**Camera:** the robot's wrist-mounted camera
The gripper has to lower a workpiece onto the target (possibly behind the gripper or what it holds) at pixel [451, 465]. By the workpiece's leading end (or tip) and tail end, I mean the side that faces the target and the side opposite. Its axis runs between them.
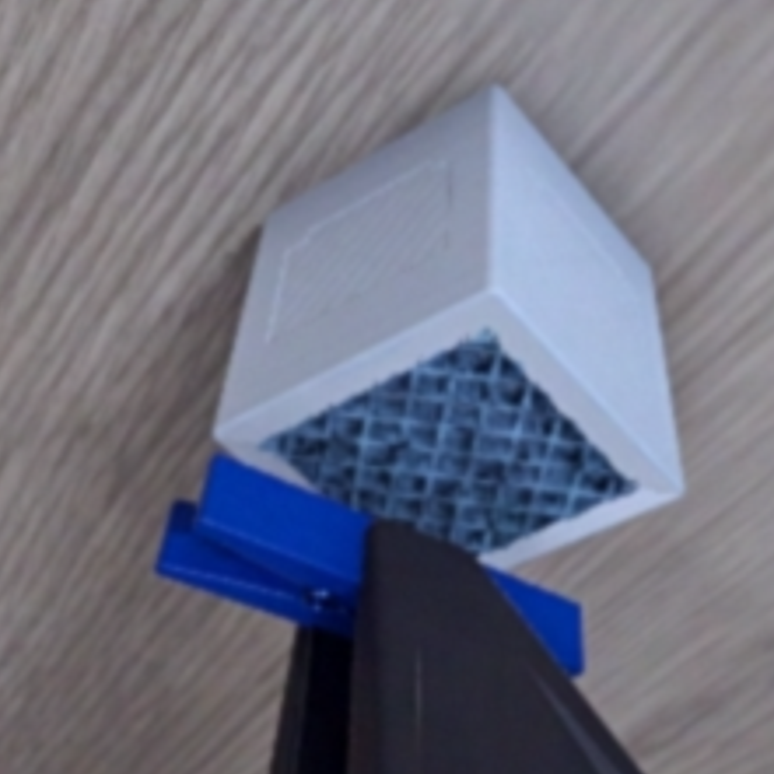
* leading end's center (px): (388, 550)
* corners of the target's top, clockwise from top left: (203, 434), (495, 283), (691, 496), (416, 610)
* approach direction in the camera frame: [0.01, -0.56, 0.83]
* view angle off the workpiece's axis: 58 degrees
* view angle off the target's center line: 50 degrees
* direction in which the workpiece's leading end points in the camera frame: [0.02, -0.61, 0.79]
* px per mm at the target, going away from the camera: 5.9
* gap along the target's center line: 12 mm
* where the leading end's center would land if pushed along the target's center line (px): (396, 462)
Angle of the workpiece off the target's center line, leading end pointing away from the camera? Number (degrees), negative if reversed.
-3
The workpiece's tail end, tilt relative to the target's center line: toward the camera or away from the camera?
away
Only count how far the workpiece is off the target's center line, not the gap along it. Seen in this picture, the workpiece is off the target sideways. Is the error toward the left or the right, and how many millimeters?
Toward the left, 6 mm
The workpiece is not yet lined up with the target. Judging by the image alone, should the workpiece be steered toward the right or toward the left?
Toward the right
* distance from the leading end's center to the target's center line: 6 mm
